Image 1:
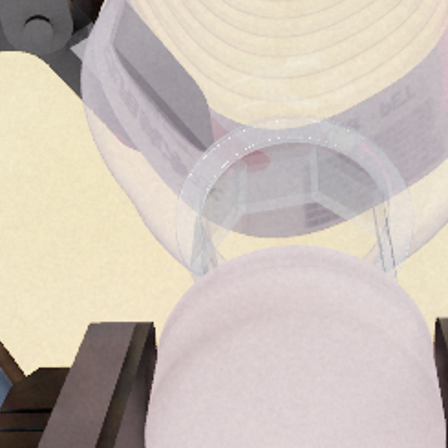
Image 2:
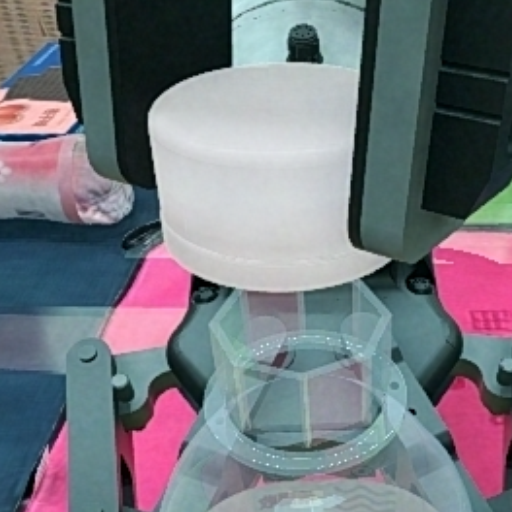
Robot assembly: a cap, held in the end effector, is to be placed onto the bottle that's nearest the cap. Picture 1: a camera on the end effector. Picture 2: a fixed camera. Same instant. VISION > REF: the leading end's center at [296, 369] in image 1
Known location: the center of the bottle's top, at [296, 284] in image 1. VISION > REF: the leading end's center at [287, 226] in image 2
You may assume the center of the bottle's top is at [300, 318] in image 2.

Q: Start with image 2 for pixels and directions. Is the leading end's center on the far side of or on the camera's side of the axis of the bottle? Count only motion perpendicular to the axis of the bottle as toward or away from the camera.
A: camera's side
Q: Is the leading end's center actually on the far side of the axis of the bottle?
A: no
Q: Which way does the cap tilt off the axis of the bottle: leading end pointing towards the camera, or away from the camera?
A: towards
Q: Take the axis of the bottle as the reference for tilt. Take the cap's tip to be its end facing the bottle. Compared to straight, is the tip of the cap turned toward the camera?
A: Yes
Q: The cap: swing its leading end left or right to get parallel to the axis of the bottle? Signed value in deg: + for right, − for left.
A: 1
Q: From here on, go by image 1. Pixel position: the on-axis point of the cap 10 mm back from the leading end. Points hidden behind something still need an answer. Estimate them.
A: [296, 419]
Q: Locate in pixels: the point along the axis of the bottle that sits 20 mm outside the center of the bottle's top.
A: [297, 377]
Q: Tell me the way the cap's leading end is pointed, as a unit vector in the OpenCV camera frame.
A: [-0.04, -0.36, 0.93]
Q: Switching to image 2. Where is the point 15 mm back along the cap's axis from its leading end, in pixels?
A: [281, 117]
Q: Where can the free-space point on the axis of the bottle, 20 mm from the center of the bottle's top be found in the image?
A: [292, 196]
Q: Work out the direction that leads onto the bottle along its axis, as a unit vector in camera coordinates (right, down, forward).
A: [0.02, 0.78, 0.63]
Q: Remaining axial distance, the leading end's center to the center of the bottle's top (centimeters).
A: 1.6 cm
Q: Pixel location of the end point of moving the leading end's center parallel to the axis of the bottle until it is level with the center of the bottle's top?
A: [294, 323]
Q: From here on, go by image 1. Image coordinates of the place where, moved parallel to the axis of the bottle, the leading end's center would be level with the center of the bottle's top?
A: [295, 295]
